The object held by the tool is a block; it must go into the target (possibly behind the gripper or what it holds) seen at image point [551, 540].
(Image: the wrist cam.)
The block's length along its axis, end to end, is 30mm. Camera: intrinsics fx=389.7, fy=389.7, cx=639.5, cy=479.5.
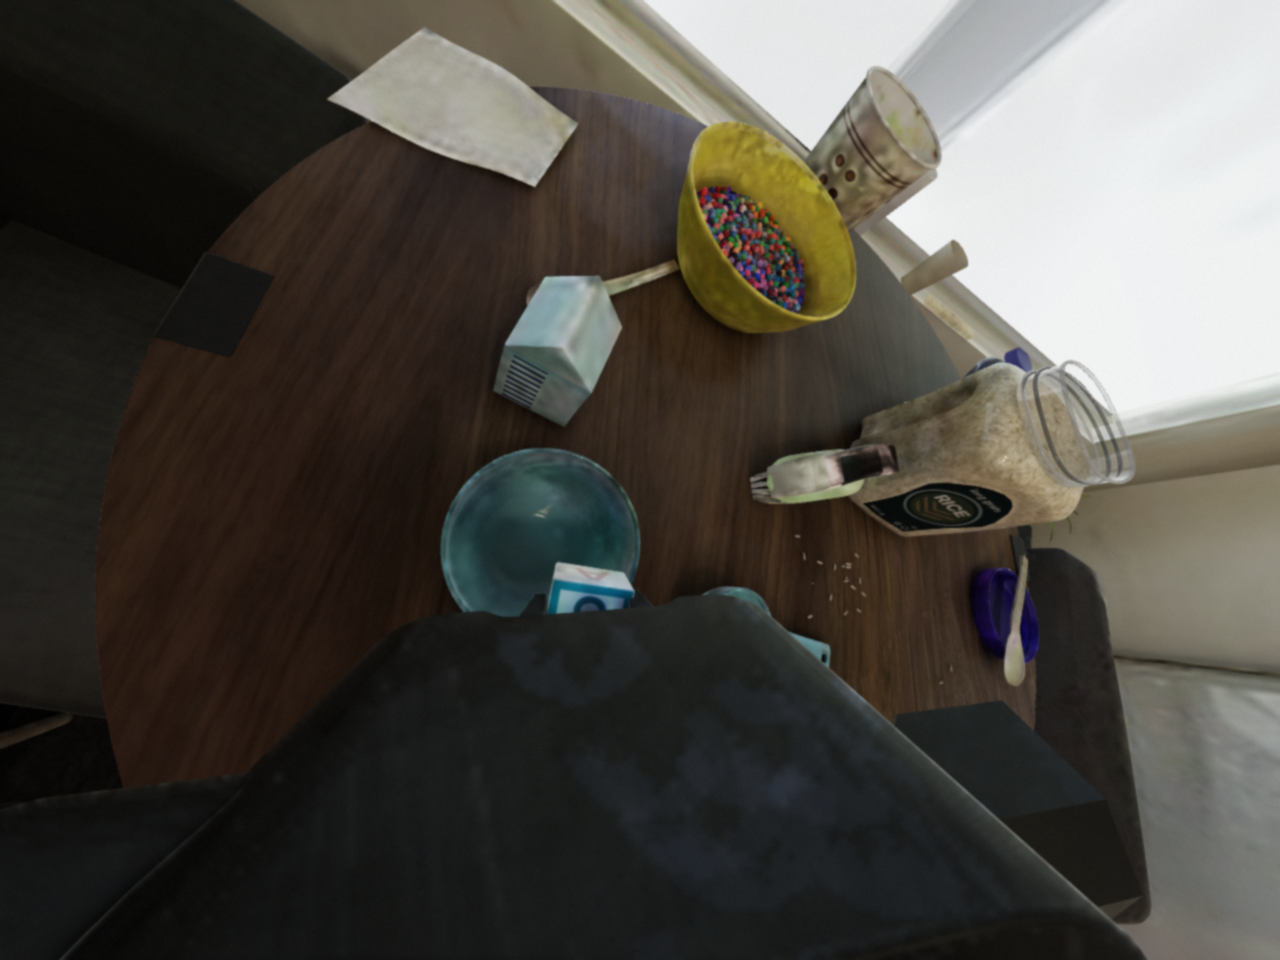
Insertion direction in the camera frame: [-0.43, 0.24, 0.87]
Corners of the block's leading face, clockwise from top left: (556, 561), (624, 571), (612, 640), (542, 632)
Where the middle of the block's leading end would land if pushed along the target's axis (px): (576, 600)
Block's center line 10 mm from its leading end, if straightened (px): (592, 602)
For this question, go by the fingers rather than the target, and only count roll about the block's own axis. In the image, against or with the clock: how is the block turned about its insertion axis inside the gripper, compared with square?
with the clock
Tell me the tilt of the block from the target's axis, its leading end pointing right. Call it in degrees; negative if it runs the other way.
+15
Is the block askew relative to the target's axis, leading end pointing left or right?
Right
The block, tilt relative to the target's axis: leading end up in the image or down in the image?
Up
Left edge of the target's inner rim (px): (446, 535)
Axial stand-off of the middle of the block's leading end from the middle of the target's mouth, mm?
Can't tell exactly when looking along the axis: probably 1 to 21 mm. A look from the side would help.
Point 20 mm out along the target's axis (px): (563, 535)
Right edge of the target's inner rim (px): (637, 544)
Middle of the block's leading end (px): (584, 601)
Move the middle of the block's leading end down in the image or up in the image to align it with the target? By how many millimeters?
26.4 mm up
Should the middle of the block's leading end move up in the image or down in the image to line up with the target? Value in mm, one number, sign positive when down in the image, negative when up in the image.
-26.4
